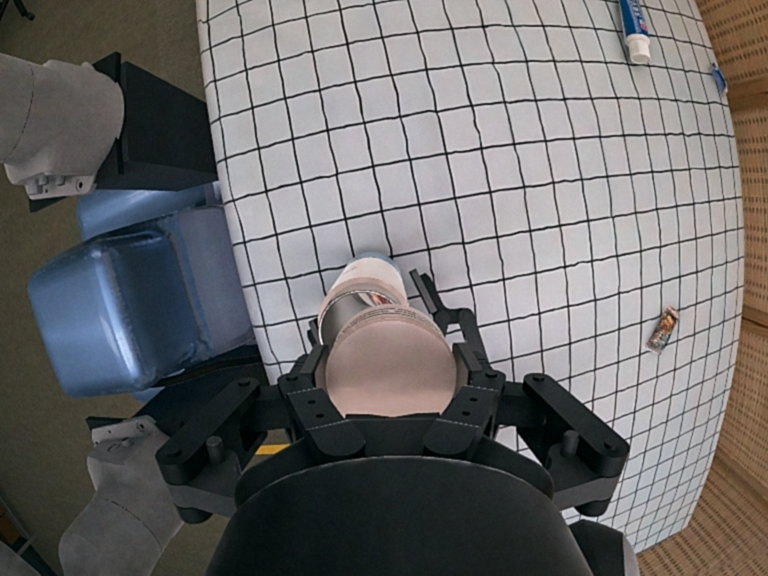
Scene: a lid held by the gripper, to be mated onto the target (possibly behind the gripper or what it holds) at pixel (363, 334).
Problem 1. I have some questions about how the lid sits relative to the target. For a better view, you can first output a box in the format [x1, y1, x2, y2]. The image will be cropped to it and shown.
[280, 230, 510, 460]
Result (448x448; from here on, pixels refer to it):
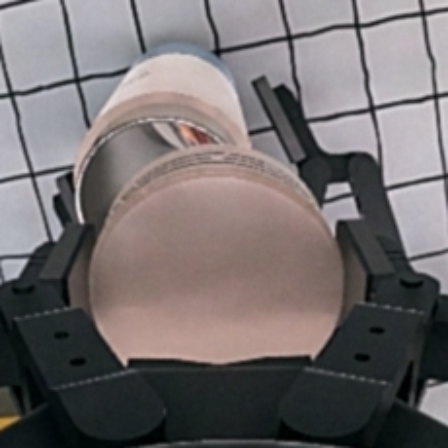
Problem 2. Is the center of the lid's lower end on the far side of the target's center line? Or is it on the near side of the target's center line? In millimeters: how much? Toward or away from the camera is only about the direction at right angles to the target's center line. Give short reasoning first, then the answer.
Leading end at [215, 254], target at [161, 202]
Gap along the axis ≈ 25.9 mm
Pushed straight on, it lands at [213, 221]
Its miss has a component of 15.8 px to the far side
Scale that way ≈ 3.01 px/mm
Offset = 15.8 / 3.01 = 5.2 mm
Answer: far side, 5.2 mm
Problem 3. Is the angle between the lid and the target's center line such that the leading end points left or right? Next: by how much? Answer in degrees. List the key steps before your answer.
Leading end at [215, 254]
20 mm back along its center line: [216, 283]
If it were straight, that would be at [216, 286]
The difference has a component of 0.6 px left
At about 3.98 px/mm, that's 0.6 / 3.98 = 0.2 mm
Its tail end leans asin(0.2 / 20) = 1° that way, so its leading end points right
Answer: right, 1 deg
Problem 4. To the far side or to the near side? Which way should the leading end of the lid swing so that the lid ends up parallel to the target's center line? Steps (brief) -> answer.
If it were straight, the lid would be seen about 24° from end-on
It's seen about 21° from end-on
Its tail end leans 24 - 21 = 3° to the near side, so its leading end points to the far side
Answer: near side
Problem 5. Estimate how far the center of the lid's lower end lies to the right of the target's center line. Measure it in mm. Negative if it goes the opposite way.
16.4
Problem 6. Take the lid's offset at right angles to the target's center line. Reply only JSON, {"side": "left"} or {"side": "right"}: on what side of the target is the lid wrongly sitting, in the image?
{"side": "right"}
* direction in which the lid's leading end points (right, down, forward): [0.00, -0.17, 0.99]
